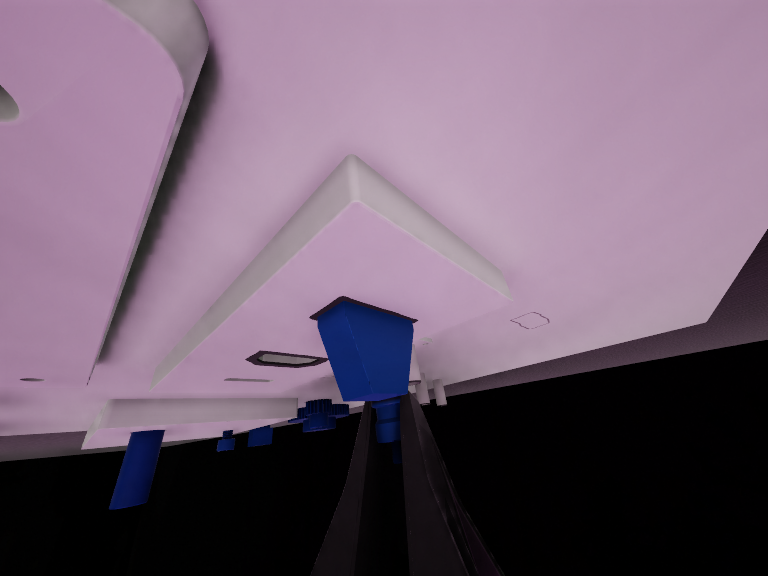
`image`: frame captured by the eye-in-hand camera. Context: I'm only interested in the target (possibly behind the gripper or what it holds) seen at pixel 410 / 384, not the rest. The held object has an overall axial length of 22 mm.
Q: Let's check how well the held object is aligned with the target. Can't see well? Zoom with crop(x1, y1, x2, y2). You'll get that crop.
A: crop(320, 360, 460, 500)
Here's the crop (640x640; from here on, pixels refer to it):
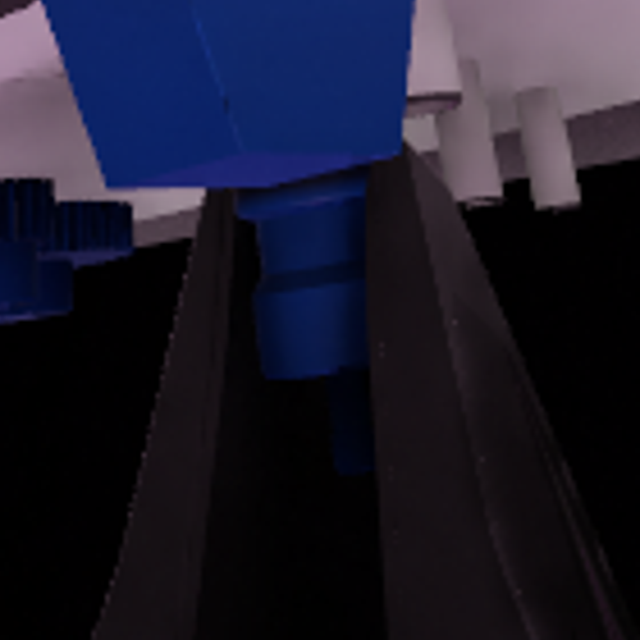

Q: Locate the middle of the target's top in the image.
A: (414, 110)

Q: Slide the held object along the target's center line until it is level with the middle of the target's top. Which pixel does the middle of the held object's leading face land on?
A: (308, 123)

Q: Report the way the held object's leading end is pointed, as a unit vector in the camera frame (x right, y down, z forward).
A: [-0.15, -0.89, 0.43]

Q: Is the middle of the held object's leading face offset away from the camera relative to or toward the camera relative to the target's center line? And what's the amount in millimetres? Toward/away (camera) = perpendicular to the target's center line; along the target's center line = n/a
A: Hard to tell from this view: probably between 4 mm toward and 6 mm away. A closer look or another angle would help.

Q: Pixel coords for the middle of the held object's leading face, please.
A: (312, 162)

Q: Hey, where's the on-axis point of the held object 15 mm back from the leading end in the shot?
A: (343, 369)

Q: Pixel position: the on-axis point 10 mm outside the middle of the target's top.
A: (436, 240)

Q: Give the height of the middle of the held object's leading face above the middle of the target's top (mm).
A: 3

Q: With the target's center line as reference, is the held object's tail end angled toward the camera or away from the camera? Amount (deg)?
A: 3.5° away

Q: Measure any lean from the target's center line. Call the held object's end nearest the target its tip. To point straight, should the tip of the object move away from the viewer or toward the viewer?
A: away

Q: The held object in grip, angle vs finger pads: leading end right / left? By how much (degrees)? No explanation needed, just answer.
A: 0.1° right
